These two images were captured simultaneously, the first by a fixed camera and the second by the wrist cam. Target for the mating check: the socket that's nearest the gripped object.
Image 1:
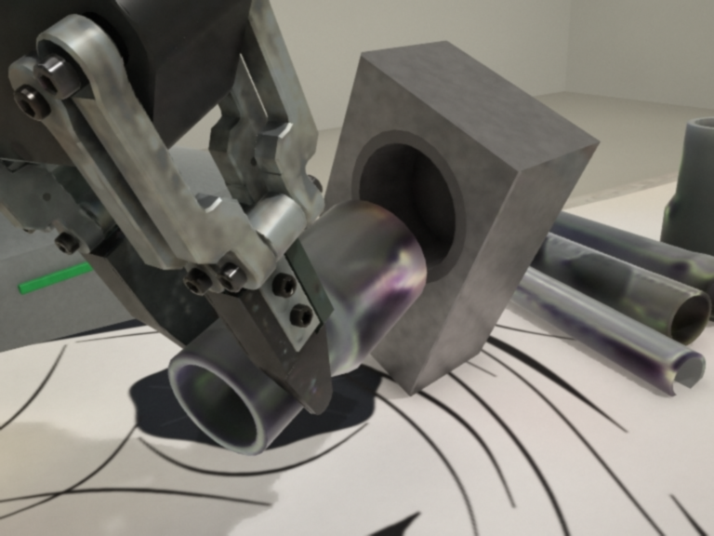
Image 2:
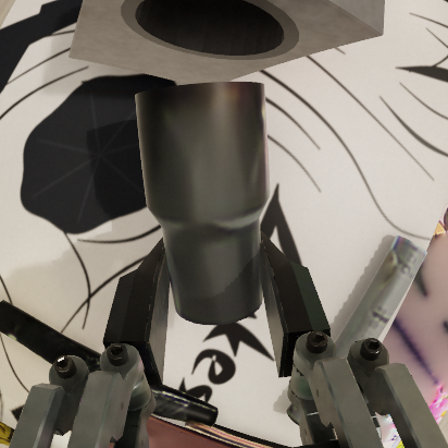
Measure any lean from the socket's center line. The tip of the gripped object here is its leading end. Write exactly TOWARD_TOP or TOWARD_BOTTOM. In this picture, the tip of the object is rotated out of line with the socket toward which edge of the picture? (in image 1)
TOWARD_TOP
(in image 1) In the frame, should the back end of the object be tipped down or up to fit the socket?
up
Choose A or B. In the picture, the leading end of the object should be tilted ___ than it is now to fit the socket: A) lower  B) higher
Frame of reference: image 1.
A
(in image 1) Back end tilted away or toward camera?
toward
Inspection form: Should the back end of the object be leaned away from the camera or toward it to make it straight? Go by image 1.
The back end should be leaned 8° away from the camera.
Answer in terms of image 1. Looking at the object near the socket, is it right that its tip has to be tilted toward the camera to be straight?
Yes
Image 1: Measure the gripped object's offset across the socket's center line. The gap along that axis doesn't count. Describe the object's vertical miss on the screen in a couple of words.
Too far down
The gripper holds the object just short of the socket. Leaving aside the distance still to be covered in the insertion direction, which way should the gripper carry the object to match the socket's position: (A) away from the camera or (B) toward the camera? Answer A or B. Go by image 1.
B
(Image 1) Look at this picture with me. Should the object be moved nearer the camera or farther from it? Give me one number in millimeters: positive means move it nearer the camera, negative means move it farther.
+5.7 mm
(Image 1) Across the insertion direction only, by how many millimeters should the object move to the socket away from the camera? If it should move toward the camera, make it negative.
-5.7 mm
